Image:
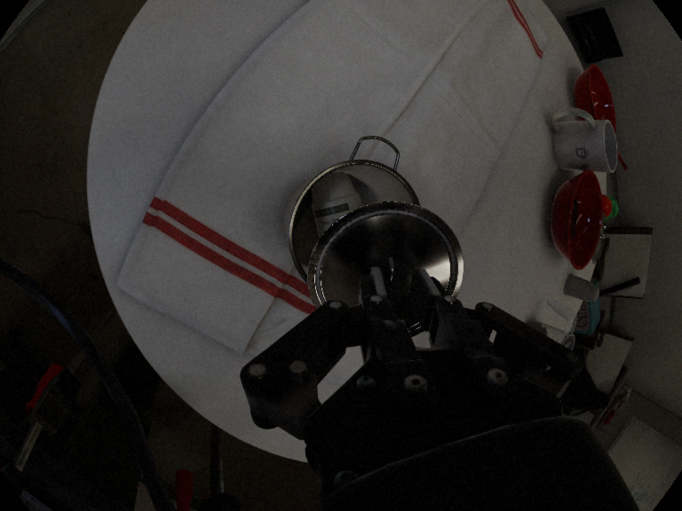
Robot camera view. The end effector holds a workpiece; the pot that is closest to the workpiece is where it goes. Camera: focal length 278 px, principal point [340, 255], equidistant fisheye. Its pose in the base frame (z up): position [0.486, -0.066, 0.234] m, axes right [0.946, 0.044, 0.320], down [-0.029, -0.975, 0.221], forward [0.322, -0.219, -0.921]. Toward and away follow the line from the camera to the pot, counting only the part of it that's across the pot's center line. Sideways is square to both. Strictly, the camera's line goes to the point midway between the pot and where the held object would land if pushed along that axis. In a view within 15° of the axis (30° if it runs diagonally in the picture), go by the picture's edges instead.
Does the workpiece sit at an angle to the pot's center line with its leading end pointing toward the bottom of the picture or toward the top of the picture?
Up

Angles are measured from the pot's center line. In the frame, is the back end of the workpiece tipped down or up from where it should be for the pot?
down

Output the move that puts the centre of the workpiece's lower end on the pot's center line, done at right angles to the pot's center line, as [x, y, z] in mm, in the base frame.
[-11.5, 25.9, 0.0]

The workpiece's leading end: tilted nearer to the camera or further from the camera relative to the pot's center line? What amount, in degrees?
Further, 13°

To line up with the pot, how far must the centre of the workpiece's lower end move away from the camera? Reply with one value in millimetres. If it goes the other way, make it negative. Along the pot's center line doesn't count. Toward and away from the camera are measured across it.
-21.7

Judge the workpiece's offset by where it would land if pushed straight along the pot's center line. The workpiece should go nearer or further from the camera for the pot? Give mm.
Nearer, 21.7 mm.

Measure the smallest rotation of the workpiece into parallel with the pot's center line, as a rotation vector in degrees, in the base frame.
[-10, 19, 0]

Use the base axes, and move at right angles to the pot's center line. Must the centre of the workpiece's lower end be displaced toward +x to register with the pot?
No

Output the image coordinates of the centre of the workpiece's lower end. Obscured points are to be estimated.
[387, 278]

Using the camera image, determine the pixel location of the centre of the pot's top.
[363, 234]

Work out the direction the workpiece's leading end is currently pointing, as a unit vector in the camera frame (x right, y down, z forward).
[0.02, -0.38, 0.92]

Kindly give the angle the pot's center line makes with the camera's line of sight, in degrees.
25°

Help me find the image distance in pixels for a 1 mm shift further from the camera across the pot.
1.4

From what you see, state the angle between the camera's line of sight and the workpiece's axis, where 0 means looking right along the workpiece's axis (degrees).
29°

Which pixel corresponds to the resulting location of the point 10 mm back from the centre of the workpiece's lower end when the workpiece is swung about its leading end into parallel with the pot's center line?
[395, 283]

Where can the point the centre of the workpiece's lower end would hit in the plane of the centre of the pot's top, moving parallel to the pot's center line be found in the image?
[376, 271]

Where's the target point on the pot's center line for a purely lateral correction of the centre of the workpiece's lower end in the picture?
[374, 238]
